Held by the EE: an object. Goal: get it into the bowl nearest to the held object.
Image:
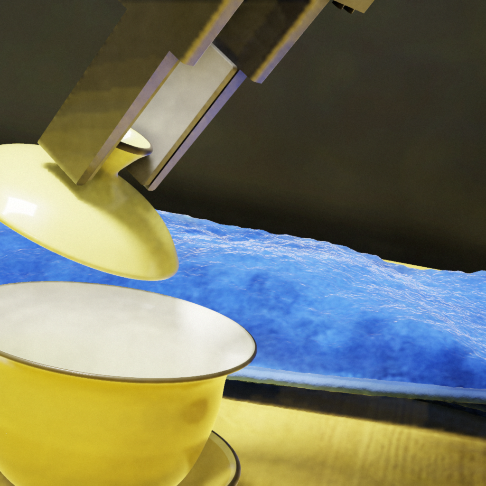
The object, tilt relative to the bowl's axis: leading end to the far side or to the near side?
Far side
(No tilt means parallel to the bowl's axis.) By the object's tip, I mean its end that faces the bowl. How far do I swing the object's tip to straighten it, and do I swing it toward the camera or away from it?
4°, toward the camera
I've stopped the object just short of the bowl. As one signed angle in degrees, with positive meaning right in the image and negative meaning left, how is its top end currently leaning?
18°
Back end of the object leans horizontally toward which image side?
Right
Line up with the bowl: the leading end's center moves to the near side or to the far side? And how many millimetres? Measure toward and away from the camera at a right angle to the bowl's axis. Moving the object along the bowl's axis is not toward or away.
24.6 mm to the near side
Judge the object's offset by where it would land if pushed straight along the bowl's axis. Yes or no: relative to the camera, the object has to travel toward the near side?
Yes
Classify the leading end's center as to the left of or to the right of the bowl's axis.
Left
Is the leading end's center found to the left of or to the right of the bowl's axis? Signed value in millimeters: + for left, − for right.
+15.8
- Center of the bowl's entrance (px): (107, 325)
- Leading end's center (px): (68, 217)
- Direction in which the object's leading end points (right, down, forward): [-0.46, 0.86, 0.24]
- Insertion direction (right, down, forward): [-0.15, 0.96, 0.22]
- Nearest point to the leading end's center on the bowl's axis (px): (118, 242)
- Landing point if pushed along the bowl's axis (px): (58, 296)
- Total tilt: 19°
